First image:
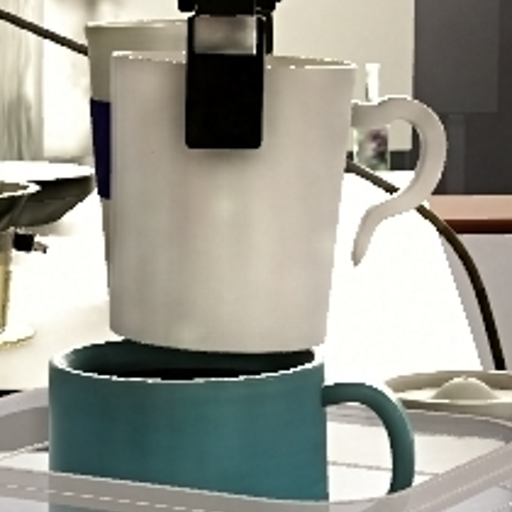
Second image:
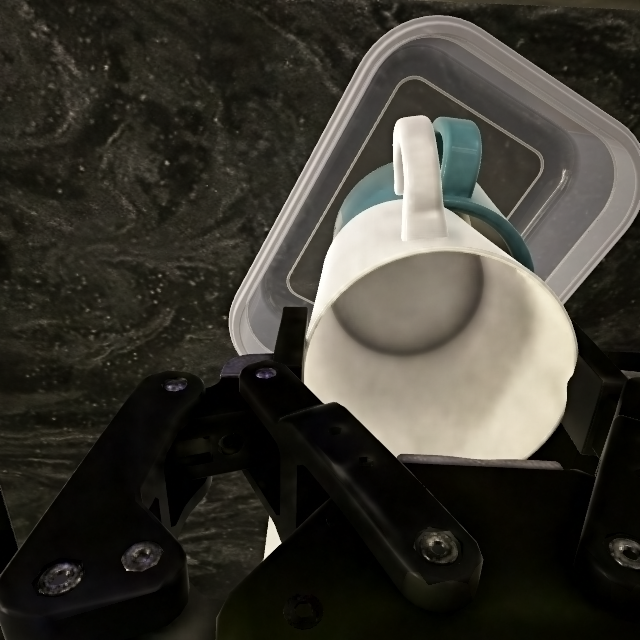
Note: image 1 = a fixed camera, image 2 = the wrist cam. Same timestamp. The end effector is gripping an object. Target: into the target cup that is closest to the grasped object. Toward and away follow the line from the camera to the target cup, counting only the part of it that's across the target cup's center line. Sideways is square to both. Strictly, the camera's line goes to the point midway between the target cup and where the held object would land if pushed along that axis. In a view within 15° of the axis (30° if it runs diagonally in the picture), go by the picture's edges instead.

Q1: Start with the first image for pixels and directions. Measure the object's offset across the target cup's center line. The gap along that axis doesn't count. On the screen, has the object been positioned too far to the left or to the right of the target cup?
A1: It has been positioned too far to the right.
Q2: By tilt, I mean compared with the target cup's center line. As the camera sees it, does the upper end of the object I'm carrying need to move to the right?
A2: No
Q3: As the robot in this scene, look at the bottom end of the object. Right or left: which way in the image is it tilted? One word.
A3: left
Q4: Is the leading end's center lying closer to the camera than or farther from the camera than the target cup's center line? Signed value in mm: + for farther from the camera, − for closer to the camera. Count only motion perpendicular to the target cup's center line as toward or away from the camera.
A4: 14.1
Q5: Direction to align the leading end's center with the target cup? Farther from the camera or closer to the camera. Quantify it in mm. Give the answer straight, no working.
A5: Closer, 14.1 mm
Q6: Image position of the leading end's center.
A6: [216, 334]
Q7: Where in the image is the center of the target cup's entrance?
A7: [185, 356]
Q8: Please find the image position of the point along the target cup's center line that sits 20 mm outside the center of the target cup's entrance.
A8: [184, 290]
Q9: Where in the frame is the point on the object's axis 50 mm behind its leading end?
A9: [226, 169]
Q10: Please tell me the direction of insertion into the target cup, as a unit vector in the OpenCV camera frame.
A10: [0.03, 0.99, 0.16]
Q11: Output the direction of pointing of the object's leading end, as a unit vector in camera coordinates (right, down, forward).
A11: [-0.04, 0.98, 0.17]
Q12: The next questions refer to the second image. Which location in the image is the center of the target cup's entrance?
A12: [435, 297]
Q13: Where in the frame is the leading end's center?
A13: [403, 280]
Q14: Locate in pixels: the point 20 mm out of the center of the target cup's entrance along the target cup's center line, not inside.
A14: [443, 318]
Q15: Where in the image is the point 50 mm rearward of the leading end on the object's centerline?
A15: [420, 330]
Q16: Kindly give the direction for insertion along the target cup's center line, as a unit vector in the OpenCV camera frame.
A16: [0.03, -0.45, 0.89]
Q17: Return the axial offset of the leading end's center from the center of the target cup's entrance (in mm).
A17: 4.3 mm
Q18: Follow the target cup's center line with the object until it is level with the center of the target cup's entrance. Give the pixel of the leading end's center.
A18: [402, 276]
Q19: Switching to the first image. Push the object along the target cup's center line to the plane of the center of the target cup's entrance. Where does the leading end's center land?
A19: [217, 348]
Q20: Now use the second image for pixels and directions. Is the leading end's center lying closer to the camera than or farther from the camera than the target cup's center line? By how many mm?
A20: Closer, 13.6 mm
